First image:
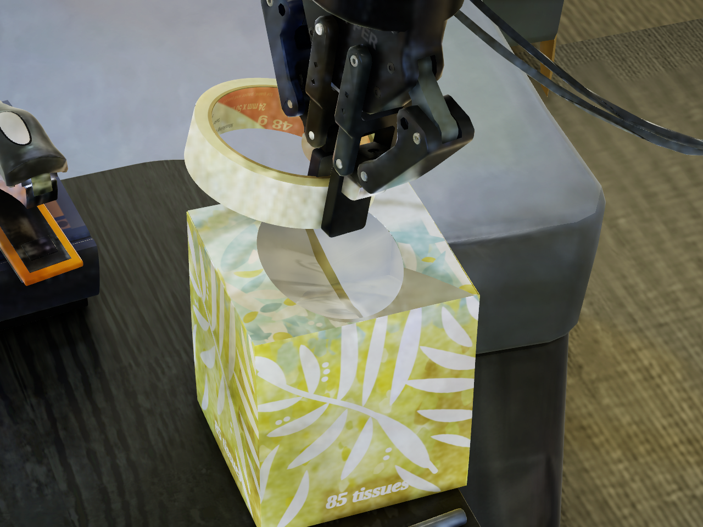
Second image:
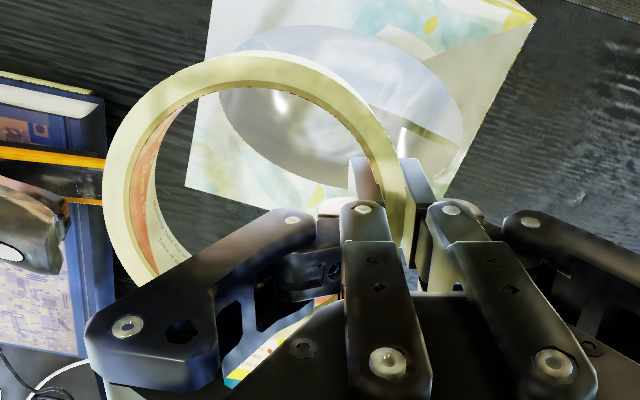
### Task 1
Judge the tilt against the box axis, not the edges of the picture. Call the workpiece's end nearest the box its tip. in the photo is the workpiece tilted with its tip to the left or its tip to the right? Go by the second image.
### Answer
left
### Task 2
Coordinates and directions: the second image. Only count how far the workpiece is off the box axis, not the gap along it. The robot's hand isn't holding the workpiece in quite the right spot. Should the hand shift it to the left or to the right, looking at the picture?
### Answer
It should shift it to the right.
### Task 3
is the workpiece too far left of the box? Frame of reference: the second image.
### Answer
yes
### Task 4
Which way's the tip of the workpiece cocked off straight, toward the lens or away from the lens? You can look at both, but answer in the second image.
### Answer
Away
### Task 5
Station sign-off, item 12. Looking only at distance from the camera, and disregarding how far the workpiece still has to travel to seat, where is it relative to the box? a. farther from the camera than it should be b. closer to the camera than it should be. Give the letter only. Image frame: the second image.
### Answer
a
